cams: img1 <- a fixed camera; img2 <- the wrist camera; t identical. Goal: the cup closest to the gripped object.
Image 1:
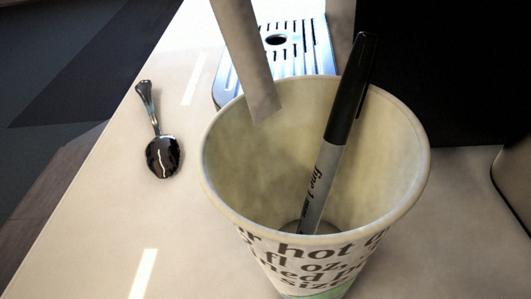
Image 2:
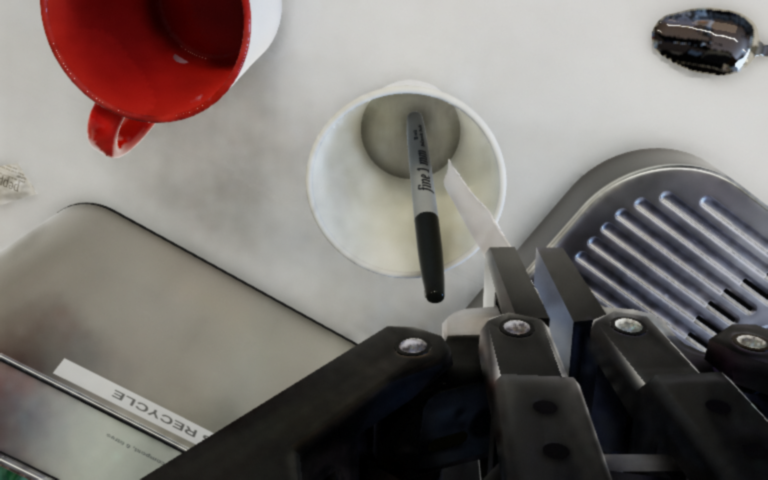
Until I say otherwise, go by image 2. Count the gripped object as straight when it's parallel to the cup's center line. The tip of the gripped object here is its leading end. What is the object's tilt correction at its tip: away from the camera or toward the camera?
The tip needs 6° toward the camera.
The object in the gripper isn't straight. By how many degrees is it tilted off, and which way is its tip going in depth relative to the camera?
6°, tip away from the camera
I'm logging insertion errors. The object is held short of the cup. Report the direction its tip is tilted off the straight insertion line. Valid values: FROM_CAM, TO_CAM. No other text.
FROM_CAM
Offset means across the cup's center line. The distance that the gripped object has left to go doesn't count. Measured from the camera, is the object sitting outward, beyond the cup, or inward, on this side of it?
Inward
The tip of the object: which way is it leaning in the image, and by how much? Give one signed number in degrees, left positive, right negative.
4°
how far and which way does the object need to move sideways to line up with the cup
19.3 mm left
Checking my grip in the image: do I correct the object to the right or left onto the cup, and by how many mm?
Left, 19.3 mm
